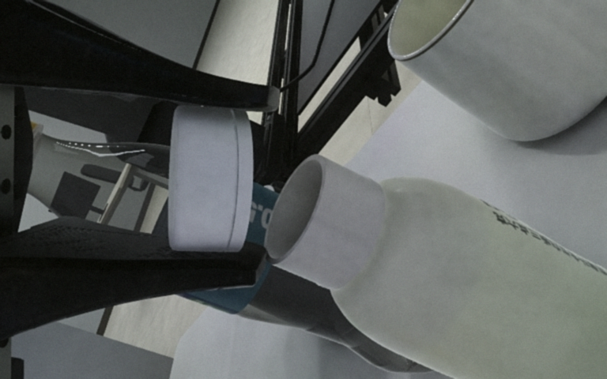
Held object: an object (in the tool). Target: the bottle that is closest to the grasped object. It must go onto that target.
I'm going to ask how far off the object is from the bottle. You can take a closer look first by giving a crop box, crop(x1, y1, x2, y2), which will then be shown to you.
crop(110, 60, 400, 350)
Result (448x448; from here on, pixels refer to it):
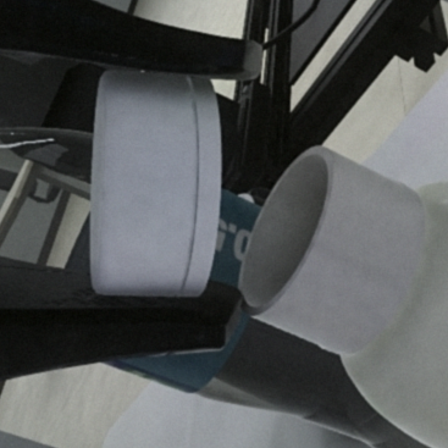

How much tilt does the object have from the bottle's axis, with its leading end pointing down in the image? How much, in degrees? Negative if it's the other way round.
-22

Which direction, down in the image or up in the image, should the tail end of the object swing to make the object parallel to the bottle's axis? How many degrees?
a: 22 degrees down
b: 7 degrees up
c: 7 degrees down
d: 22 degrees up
d

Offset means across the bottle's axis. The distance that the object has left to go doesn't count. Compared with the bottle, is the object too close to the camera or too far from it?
Too far

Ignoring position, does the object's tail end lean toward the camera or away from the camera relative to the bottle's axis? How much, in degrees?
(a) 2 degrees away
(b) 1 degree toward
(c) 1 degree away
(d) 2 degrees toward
a

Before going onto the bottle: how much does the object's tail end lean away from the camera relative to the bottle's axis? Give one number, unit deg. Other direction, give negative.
2

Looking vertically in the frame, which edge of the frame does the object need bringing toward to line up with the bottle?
The bottom edge

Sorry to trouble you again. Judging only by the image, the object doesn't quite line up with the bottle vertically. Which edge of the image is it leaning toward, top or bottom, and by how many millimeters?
Top, 0.7 mm
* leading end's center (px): [198, 186]
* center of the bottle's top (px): [282, 229]
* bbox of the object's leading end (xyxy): [180, 75, 221, 297]
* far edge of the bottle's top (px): [257, 217]
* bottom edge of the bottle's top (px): [244, 314]
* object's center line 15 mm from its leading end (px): [111, 182]
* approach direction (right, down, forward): [0.85, 0.40, 0.34]
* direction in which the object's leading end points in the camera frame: [0.95, 0.04, 0.30]
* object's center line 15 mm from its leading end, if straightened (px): [119, 150]
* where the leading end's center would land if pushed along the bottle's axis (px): [280, 223]
